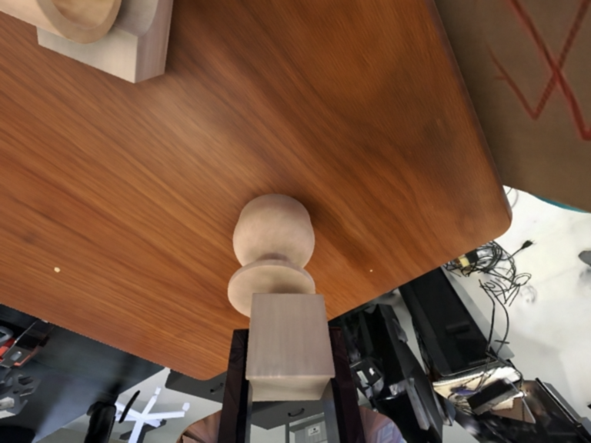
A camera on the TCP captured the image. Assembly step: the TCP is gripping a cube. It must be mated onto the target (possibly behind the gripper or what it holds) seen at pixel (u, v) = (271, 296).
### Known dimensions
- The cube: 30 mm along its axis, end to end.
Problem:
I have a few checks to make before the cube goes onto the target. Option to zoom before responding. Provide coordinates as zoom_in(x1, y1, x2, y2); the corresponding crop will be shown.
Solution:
zoom_in(200, 210, 420, 430)
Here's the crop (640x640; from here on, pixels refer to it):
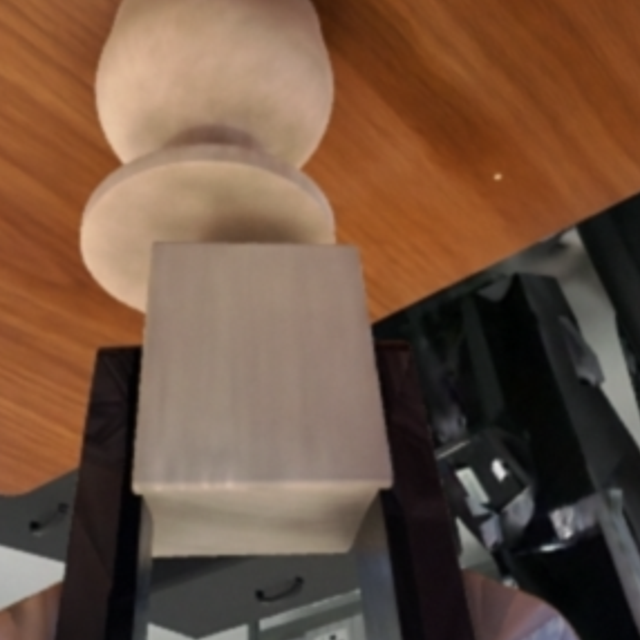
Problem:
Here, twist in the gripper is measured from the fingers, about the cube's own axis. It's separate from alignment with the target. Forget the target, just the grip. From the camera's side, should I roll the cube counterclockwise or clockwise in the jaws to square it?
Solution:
counterclockwise
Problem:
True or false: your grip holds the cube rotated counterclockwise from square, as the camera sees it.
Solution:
False
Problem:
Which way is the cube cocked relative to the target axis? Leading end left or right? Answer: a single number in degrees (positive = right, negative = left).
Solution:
0
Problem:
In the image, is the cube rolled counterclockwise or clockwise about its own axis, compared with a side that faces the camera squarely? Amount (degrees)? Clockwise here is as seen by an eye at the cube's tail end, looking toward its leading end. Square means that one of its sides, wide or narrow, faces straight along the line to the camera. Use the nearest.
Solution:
5 deg clockwise
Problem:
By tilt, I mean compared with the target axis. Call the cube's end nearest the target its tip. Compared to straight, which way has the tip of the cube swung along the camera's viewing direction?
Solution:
Toward the camera
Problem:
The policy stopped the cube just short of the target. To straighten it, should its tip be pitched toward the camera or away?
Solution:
Its tip should be pitched away from the camera.
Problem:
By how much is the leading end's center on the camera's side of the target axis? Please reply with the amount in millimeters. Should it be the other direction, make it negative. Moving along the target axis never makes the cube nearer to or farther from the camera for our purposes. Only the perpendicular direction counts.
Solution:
3
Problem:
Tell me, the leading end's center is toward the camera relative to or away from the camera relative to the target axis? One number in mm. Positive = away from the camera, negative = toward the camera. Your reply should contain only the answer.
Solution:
-3
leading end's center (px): (247, 292)
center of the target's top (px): (208, 251)
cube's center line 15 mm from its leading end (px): (248, 397)
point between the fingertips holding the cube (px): (251, 378)
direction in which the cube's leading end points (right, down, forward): [-0.04, -0.68, 0.73]
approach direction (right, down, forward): [-0.04, -0.58, 0.81]
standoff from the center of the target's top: 9 mm
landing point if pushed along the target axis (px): (247, 241)
